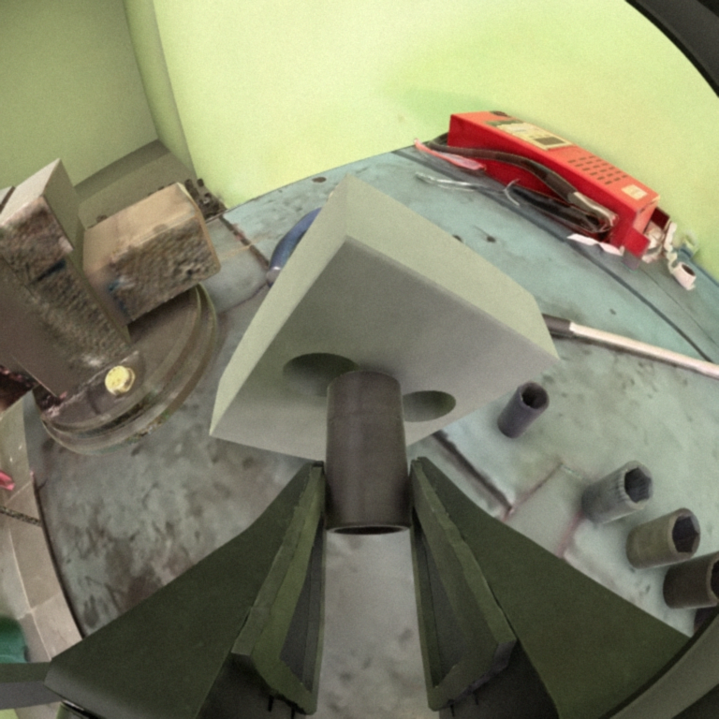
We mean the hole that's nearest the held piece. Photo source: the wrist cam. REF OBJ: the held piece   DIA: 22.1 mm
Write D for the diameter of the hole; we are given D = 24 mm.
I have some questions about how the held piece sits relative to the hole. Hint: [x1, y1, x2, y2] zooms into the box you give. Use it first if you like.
[210, 360, 480, 630]
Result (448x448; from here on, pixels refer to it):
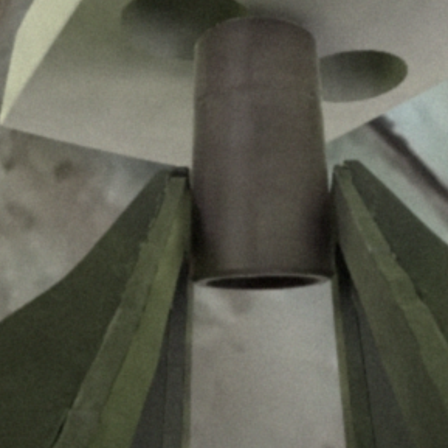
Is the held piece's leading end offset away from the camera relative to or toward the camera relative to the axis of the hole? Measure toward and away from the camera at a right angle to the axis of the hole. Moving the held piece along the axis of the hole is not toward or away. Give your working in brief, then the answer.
Leading end at (255, 46), hole at (186, 27)
Gap along the axis ≈ 1.2 mm
Pushed straight in, it lands at (255, 40)
Its miss has a component of 12.5 px away from the camera
Scale that way ≈ 2.9 px/mm
Offset = 12.5 / 2.9 = 4.3 mm
So: away
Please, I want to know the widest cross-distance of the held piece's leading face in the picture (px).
122 px
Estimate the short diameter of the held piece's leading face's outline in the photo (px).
62 px
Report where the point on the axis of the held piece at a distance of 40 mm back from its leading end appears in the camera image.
(262, 268)
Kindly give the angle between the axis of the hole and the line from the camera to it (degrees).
58°
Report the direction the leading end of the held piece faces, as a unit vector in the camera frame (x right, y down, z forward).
[-0.02, -0.82, 0.58]
